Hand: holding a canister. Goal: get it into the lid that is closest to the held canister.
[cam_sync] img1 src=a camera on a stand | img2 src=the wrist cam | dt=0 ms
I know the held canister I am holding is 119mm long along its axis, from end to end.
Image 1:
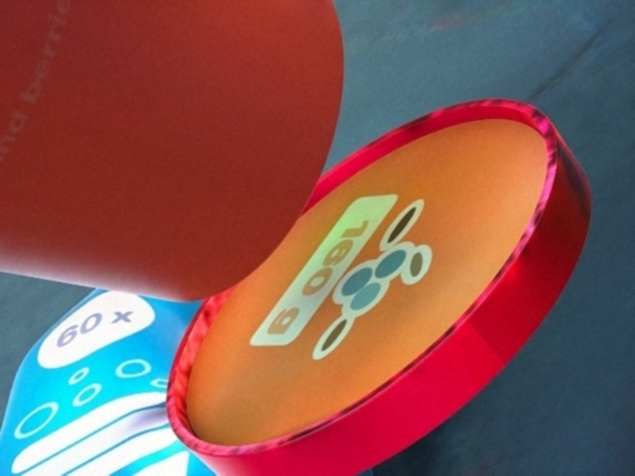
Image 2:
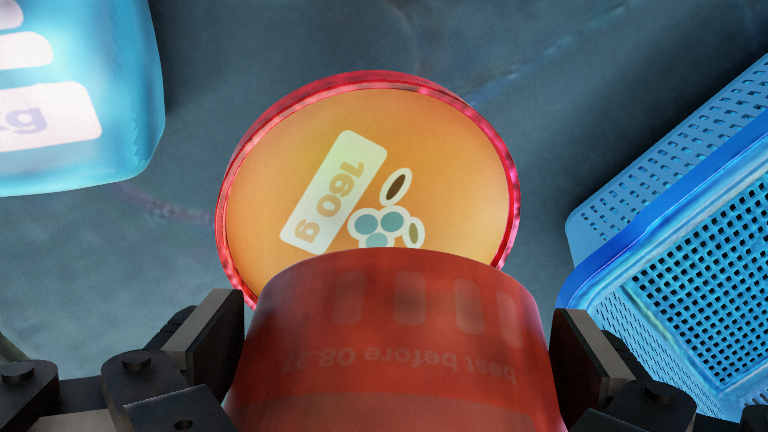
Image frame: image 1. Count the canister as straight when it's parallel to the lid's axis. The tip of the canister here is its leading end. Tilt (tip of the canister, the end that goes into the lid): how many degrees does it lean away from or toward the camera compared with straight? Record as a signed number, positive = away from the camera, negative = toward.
17°

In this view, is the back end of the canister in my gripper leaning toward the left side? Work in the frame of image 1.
Yes

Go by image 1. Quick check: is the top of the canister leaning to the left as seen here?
Yes.

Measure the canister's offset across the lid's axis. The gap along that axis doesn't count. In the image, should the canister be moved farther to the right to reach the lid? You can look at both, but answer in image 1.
Yes
